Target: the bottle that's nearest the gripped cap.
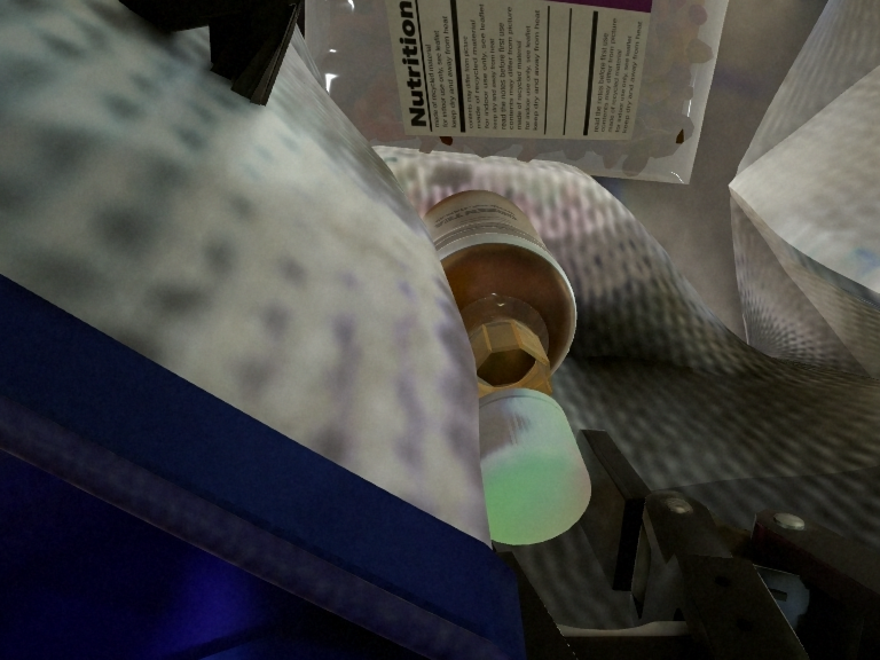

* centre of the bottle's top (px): x=510, y=383
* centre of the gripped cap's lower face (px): x=509, y=434
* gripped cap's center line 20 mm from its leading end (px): x=520, y=490
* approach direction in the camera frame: [-0.02, -0.34, 0.94]
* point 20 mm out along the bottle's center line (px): x=519, y=415
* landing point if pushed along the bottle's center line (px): x=500, y=395
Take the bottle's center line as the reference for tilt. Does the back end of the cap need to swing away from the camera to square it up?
No
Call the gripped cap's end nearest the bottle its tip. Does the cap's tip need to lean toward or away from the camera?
It needs to lean away from the camera.
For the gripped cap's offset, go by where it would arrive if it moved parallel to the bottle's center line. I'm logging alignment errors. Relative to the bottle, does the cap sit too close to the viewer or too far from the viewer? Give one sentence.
It sits too far from the viewer.
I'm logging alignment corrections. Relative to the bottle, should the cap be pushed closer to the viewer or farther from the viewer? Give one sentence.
It should be pushed closer to the viewer.
